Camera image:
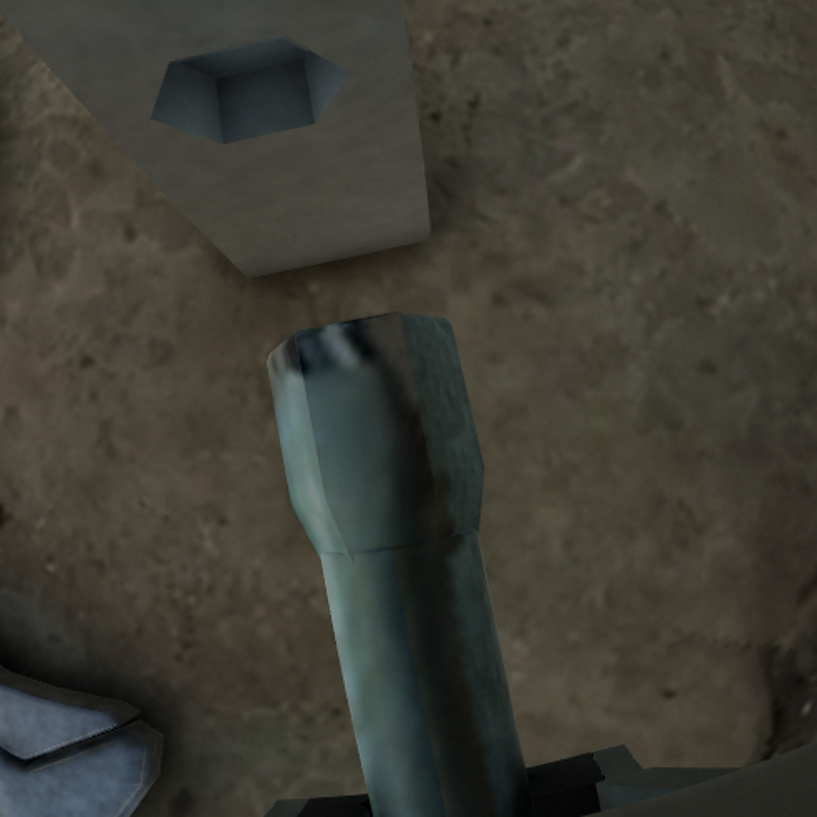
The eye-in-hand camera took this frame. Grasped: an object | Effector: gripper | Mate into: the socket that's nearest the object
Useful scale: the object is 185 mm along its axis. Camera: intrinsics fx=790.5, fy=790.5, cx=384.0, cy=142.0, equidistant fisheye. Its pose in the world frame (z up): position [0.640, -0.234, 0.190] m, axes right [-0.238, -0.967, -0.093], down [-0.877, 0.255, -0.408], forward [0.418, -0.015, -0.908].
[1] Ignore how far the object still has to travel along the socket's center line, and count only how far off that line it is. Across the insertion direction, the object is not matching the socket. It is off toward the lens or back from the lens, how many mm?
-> Back from the lens, 10.5 mm.
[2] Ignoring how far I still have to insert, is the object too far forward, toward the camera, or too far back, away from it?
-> It's too far back.
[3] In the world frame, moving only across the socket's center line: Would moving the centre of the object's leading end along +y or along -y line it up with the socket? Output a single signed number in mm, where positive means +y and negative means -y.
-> +8.2
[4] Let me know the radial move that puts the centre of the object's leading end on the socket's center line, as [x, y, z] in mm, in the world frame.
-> [0.4, 8.2, 11.7]
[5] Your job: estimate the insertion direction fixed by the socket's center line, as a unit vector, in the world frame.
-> [1.00, -0.04, 0.00]
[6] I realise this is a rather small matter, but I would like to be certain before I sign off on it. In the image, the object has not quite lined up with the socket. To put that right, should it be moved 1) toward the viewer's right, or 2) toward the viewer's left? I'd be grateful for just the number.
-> 2
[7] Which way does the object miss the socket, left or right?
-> right
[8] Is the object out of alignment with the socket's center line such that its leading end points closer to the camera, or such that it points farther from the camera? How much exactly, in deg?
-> 0°
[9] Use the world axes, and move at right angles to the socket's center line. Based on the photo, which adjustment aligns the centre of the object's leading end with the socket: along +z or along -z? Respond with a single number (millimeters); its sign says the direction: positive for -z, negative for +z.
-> -11.7
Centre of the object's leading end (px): (356, 335)
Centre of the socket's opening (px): (248, 95)
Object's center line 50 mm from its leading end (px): (421, 676)
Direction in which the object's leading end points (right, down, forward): [-0.18, -0.89, 0.42]
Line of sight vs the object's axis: 78°
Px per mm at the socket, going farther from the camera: 3.4
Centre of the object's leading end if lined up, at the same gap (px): (284, 332)
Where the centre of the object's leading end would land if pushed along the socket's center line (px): (316, 118)
